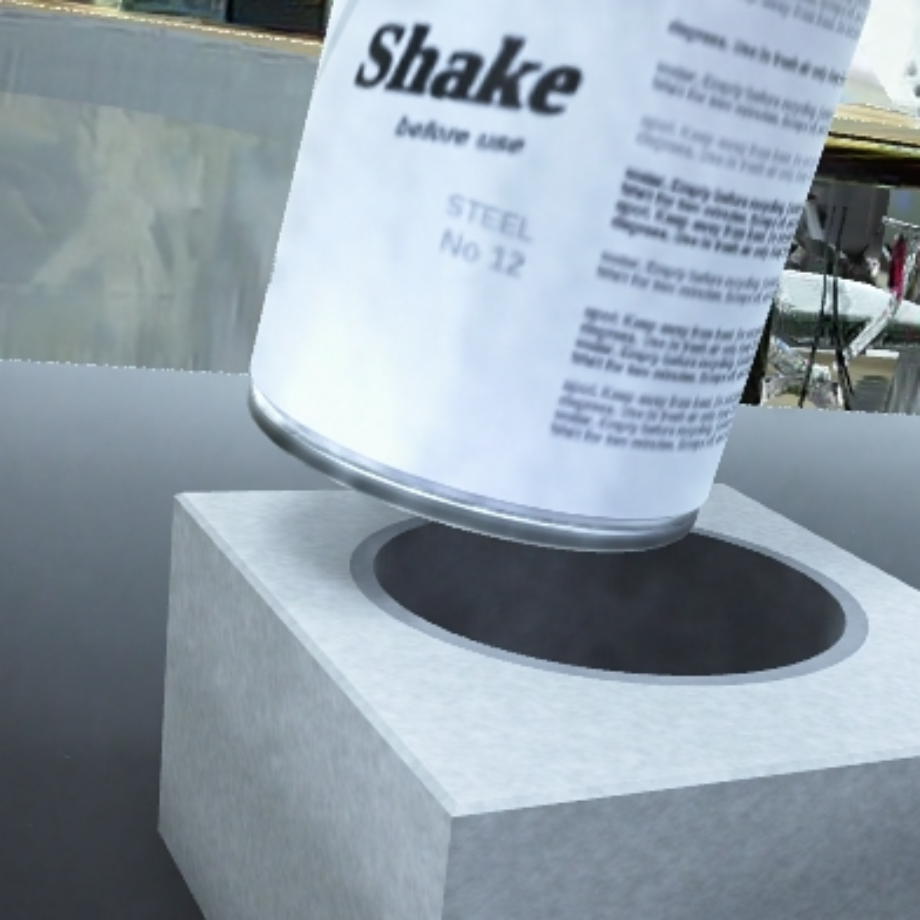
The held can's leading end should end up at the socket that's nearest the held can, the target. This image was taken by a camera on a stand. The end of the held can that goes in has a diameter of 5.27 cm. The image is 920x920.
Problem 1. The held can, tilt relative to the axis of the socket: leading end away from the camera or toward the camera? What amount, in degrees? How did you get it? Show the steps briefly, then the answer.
If it were straight, the held can would be seen about 75° from end-on
It's seen about 73° from end-on
Its tail end leans 75 - 73 = 2° toward the camera, so its leading end points away from the camera
So: away, 2°

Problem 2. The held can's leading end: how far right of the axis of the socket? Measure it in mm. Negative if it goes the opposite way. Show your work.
Leading end at (476, 457), socket at (612, 584)
Gap along the axis ≈ 11.5 mm
Pushed straight in, it lands at (466, 553)
Its miss has a component of 148.8 px left
Scale that way ≈ 8.76 px/mm
Offset = 148.8 / 8.76 = 17.0 mm
So: -17.0

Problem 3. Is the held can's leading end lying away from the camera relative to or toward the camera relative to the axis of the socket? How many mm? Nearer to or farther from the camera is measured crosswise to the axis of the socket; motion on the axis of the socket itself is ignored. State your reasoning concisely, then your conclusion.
Leading end at (476, 457), socket at (612, 584)
Gap along the axis ≈ 11.5 mm
Pushed straight in, it lands at (466, 553)
Its miss has a component of 13.3 px away from the camera
Scale that way ≈ 2.73 px/mm
Offset = 13.3 / 2.73 = 4.9 mm
So: away, 4.9 mm

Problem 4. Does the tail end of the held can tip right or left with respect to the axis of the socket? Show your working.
Leading end at (476, 457)
30 mm back along its center line: (548, 200)
If it were straight, that would be at (504, 189)
The difference has a component of 45.1 px right
At about 9.34 px/mm, that's 45.1 / 9.34 = 4.8 mm
Its tail end leans asin(4.8 / 30) = 9° that way, so its leading end points left
So: right
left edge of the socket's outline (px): (375, 556)
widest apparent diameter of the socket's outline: 475 px
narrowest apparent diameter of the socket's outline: 152 px
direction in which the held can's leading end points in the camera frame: [-0.30, 0.90, 0.31]
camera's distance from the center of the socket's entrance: 18.6 cm
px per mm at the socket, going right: 8.8
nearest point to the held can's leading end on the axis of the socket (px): (625, 487)
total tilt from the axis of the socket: 9°
